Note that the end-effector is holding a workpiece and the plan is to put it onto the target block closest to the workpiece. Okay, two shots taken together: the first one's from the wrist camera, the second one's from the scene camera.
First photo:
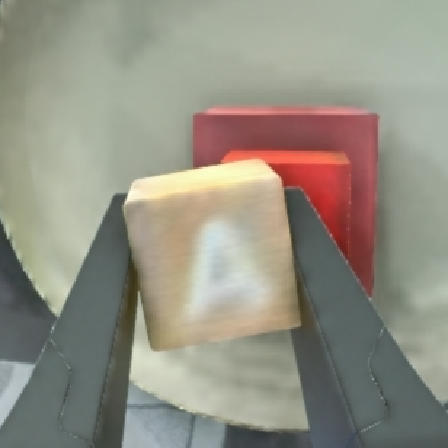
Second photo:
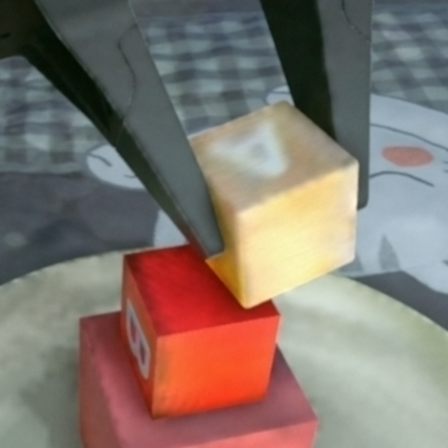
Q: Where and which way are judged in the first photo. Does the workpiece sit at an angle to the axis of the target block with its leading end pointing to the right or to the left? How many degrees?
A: 10° left

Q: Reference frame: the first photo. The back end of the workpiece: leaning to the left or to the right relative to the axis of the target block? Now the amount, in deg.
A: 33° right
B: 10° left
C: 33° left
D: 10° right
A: D

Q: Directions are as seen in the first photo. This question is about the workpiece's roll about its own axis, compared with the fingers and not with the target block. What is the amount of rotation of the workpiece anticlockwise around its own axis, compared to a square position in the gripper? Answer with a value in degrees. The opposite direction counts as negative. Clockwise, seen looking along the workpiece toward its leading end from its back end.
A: +8

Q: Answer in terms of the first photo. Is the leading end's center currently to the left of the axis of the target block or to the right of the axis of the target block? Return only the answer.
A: left

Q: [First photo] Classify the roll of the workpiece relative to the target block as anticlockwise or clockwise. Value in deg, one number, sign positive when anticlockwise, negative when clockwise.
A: +9

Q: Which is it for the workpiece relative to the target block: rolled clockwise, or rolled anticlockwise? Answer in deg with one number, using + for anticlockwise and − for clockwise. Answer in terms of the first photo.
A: +9
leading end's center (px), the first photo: (208, 231)
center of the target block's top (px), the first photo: (283, 227)
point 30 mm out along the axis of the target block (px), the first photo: (279, 261)
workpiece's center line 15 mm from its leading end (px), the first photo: (211, 247)
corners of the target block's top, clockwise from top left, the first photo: (218, 162), (351, 163), (347, 292), (218, 288)
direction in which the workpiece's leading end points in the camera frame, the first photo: [-0.03, -0.15, 0.99]
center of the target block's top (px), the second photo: (199, 283)
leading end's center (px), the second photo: (268, 249)
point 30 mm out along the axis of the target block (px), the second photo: (209, 181)
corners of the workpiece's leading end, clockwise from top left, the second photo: (184, 238), (288, 194), (357, 261), (245, 312)
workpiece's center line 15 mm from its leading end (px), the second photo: (265, 201)
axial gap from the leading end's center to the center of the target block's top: 7.3 mm
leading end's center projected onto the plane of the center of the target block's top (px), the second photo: (264, 272)
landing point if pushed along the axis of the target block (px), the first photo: (212, 224)

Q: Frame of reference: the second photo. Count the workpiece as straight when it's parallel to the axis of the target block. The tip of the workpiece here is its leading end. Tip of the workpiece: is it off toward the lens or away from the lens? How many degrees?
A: Away from the lens, 4°

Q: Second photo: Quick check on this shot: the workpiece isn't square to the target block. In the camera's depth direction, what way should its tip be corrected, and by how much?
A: Toward the camera, 4°

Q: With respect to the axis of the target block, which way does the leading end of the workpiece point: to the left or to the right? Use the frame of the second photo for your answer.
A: right

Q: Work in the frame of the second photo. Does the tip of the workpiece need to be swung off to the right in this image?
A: No.
